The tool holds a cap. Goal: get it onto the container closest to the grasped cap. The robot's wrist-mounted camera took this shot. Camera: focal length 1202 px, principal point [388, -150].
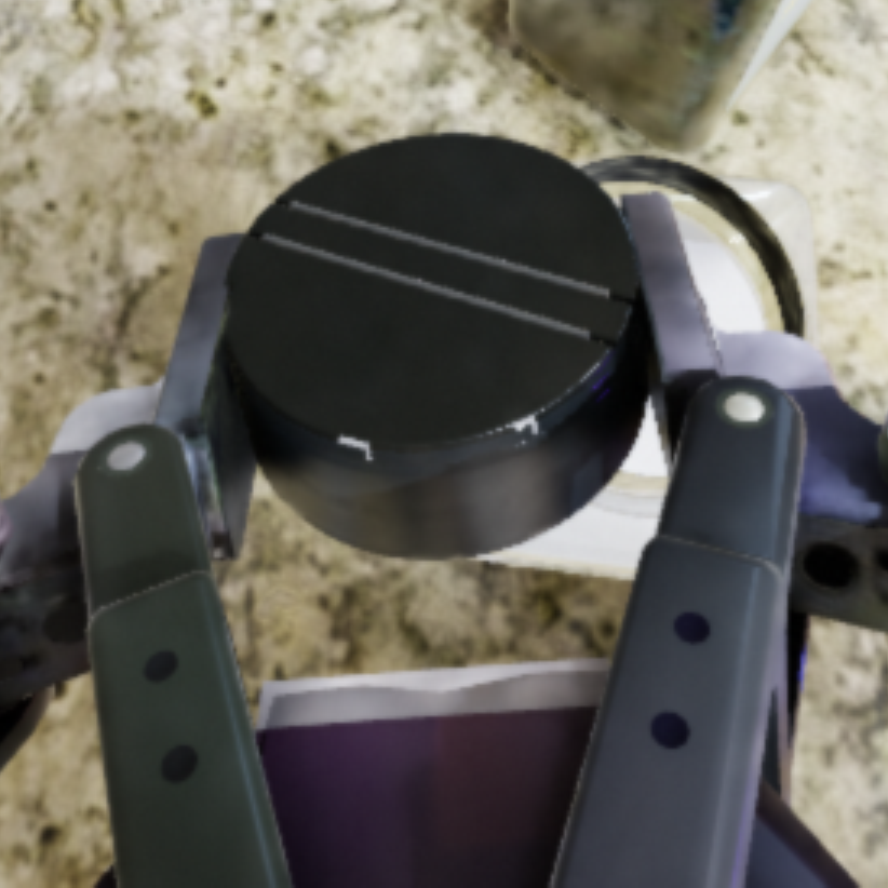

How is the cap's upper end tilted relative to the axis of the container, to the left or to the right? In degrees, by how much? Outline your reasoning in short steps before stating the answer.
Lower end at [444, 372]
20 mm back along its center line: [426, 262]
If it were straight, that would be at [439, 348]
The difference has a component of 12.8 px to the left
At about 7.77 px/mm, that's 12.8 / 7.77 = 1.6 mm
Its upper end leans asin(1.6 / 20) = 5° that way, so its lower end points to the right
Answer: 5° left
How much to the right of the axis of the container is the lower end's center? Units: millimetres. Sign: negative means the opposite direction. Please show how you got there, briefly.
Lower end at [444, 372], container at [647, 305]
Gap along the axis ≈ 22.1 mm
Pushed straight on, it lands at [449, 392]
Its miss has a component of 203.8 px to the left
Scale that way ≈ 6.42 px/mm
Offset = 203.8 / 6.42 = 31.7 mm
Answer: -31.7
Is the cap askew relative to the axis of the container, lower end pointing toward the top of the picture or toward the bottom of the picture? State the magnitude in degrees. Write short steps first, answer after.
Lower end at [444, 372]
20 mm back along its center line: [426, 262]
If it were straight, that would be at [439, 348]
The difference has a component of 91.3 px toward the top of the picture
At about 8.17 px/mm, that's 91.3 / 8.17 = 11.2 mm
Its upper end leans asin(11.2 / 20) = 34° that way, so its lower end points toward the bottom of the picture
Answer: 34° down
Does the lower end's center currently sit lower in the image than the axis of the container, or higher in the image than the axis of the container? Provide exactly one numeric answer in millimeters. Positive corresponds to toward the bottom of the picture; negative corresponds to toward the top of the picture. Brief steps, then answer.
Lower end at [444, 372], container at [647, 305]
Gap along the axis ≈ 22.1 mm
Pushed straight on, it lands at [449, 392]
Its miss has a component of 85.2 px toward the bottom of the picture
Scale that way ≈ 6.84 px/mm
Offset = 85.2 / 6.84 = 12.5 mm
Answer: 12.5
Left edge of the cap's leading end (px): [248, 385]
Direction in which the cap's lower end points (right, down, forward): [0.14, 0.90, 0.41]
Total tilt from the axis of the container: 34°
